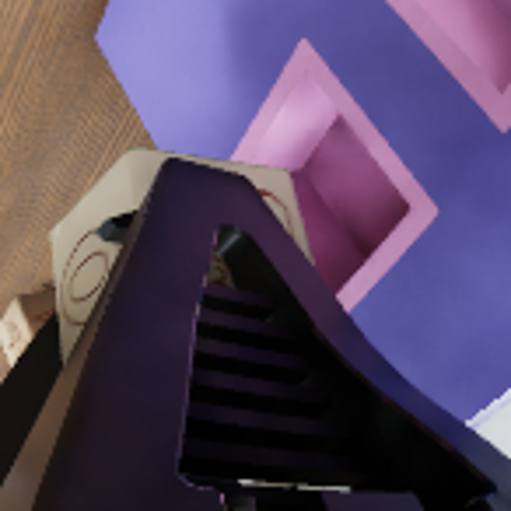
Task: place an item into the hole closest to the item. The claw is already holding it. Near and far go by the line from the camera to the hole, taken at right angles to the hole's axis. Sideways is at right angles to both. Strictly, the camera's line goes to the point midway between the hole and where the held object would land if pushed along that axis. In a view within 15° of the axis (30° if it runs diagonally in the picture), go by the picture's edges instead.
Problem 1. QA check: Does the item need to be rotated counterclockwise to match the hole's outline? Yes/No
Yes
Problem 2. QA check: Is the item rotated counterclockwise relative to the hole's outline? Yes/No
No
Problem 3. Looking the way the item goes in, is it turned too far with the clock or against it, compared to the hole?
With it
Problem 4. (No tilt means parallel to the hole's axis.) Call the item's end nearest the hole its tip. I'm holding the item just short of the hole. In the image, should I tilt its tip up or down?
Up
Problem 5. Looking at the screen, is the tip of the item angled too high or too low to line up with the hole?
Too low
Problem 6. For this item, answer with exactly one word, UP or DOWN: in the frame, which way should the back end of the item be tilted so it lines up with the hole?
DOWN
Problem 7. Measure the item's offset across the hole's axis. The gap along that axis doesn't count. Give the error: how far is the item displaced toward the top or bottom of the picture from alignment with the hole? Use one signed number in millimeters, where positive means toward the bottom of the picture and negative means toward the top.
+13.2 mm
